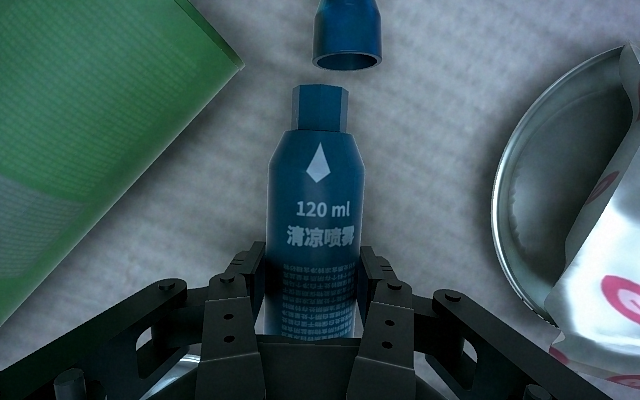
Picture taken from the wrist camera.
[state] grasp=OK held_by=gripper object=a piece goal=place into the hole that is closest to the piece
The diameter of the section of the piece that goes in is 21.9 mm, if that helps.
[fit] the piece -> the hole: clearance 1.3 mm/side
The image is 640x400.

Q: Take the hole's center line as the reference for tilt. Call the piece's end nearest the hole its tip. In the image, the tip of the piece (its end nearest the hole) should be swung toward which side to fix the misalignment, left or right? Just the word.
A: left

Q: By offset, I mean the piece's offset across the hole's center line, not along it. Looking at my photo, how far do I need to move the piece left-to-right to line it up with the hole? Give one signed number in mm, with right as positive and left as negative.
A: +10.9 mm

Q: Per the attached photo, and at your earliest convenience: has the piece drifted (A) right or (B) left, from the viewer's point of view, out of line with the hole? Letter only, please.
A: B

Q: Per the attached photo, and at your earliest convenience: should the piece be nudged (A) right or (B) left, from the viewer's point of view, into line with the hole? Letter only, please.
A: A
